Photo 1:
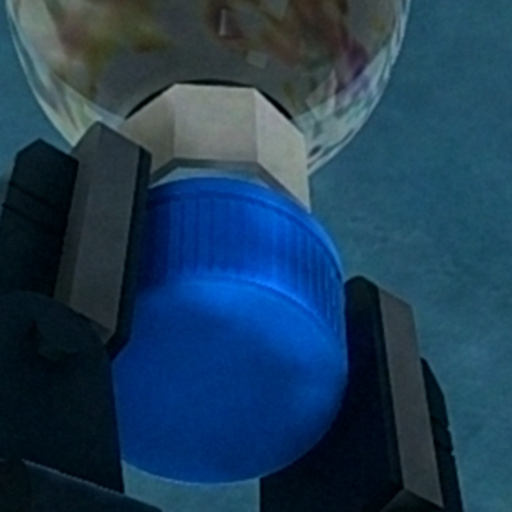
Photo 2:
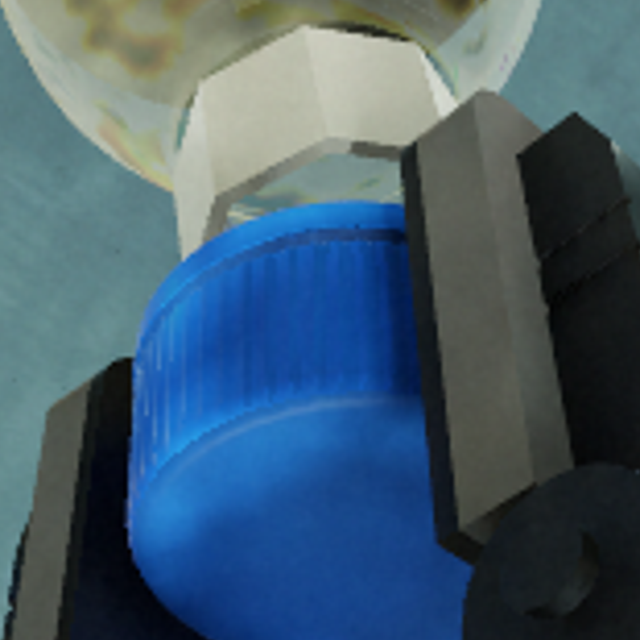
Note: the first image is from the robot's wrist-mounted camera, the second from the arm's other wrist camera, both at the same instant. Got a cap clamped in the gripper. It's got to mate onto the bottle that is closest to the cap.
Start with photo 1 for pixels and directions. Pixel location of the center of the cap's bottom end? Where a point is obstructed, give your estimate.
(209, 288)
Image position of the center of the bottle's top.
(208, 236)
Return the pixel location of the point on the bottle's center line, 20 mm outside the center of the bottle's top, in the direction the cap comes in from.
(209, 353)
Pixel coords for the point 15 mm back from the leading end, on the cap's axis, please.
(208, 370)
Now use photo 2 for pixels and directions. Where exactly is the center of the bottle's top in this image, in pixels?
(346, 263)
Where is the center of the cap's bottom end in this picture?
(347, 360)
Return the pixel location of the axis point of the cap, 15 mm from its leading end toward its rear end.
(354, 516)
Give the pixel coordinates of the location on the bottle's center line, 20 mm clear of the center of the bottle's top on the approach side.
(388, 452)
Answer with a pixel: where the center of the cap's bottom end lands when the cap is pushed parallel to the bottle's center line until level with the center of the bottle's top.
(326, 261)
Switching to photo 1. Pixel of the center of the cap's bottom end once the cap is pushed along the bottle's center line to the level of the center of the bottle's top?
(209, 226)
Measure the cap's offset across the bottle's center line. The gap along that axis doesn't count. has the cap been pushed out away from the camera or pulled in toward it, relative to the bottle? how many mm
pulled in toward the camera, 2 mm
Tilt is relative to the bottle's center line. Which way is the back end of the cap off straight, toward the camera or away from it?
Toward the camera, by 6°.
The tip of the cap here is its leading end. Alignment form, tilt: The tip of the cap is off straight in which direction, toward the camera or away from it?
The tip is off straight by 6° away from the camera.
